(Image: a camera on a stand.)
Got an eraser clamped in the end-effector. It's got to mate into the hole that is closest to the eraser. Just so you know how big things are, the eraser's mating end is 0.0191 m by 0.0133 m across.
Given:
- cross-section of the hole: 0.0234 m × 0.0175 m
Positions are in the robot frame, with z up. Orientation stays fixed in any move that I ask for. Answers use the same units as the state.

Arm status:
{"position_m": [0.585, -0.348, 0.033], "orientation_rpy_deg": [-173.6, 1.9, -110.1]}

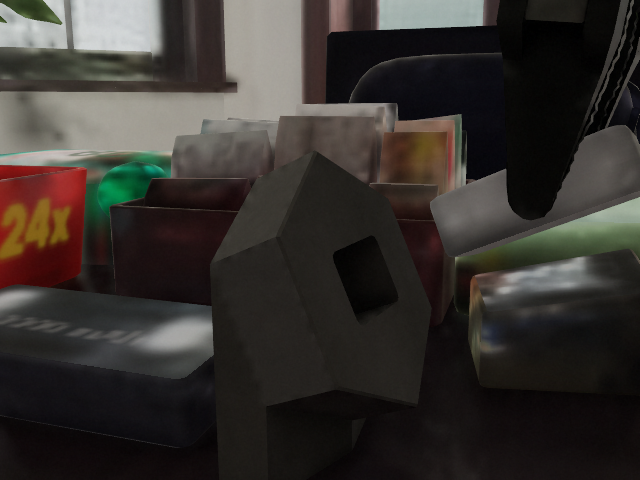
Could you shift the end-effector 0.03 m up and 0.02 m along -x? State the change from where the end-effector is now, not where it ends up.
[-0.020, 0.000, 0.030]
